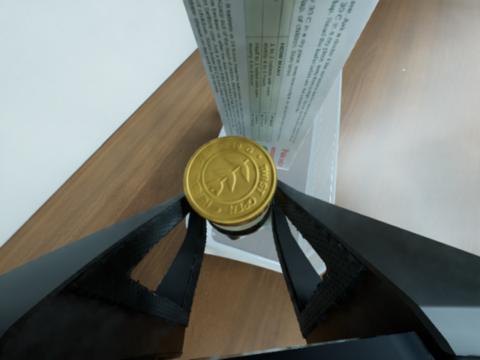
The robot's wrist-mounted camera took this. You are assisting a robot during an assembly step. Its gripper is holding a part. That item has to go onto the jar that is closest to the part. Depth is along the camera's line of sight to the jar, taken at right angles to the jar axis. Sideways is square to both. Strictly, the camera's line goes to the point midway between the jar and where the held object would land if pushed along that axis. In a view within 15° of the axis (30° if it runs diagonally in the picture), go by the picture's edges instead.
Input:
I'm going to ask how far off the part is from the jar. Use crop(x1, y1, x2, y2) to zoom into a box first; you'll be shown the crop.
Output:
crop(160, 100, 310, 250)
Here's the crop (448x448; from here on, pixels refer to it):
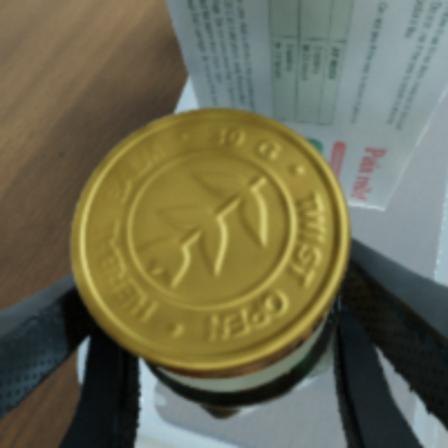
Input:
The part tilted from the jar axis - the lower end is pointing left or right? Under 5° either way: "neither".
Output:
neither
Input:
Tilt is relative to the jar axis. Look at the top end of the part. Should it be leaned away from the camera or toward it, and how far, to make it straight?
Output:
Away from the camera, 3 degrees
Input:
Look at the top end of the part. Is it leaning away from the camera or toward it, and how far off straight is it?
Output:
Toward the camera, 3 degrees
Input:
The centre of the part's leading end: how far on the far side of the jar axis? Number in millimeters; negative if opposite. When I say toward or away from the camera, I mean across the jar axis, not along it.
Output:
4.0
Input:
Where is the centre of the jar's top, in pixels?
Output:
[225, 279]
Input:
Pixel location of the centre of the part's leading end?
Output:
[215, 247]
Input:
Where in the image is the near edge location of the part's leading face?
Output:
[266, 368]
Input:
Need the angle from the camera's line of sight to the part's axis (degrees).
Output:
20°
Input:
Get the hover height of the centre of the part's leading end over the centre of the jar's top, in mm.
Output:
5.0 mm
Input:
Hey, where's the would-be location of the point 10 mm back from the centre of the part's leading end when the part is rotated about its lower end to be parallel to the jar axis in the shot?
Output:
[205, 221]
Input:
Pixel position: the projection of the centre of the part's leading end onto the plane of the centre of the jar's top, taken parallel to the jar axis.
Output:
[220, 257]
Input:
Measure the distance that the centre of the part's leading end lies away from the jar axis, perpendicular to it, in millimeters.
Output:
4.1 mm
